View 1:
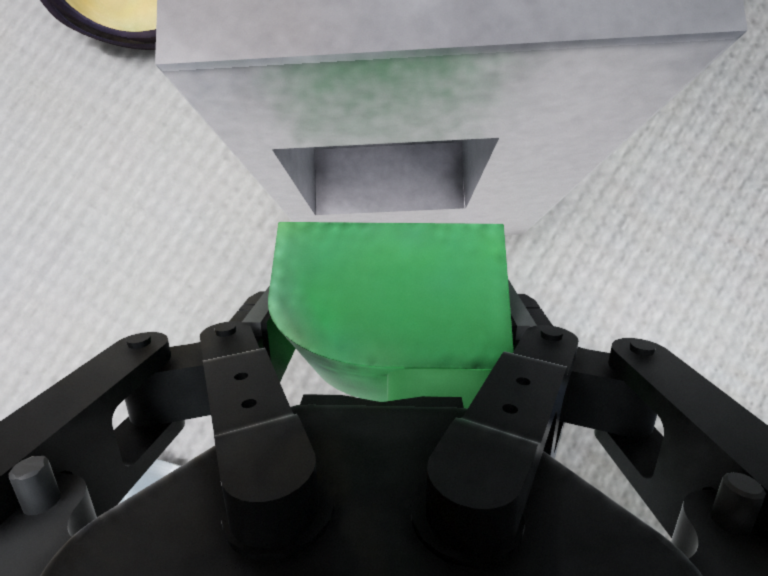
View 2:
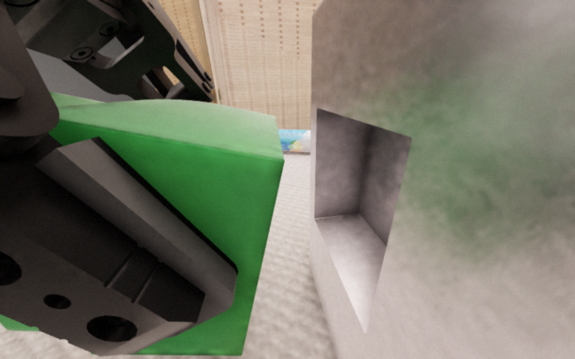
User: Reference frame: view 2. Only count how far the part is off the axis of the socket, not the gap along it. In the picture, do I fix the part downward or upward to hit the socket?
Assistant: Fix it upward in the picture.

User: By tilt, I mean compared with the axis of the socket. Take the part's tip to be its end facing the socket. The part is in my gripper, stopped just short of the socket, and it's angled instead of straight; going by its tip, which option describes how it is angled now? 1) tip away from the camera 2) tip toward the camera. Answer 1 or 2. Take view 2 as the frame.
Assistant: 1

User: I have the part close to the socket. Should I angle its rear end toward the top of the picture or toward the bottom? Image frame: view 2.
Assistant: Bottom

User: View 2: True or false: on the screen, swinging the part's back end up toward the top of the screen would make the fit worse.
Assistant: True

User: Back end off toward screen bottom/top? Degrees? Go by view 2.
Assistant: Toward screen top, 14°
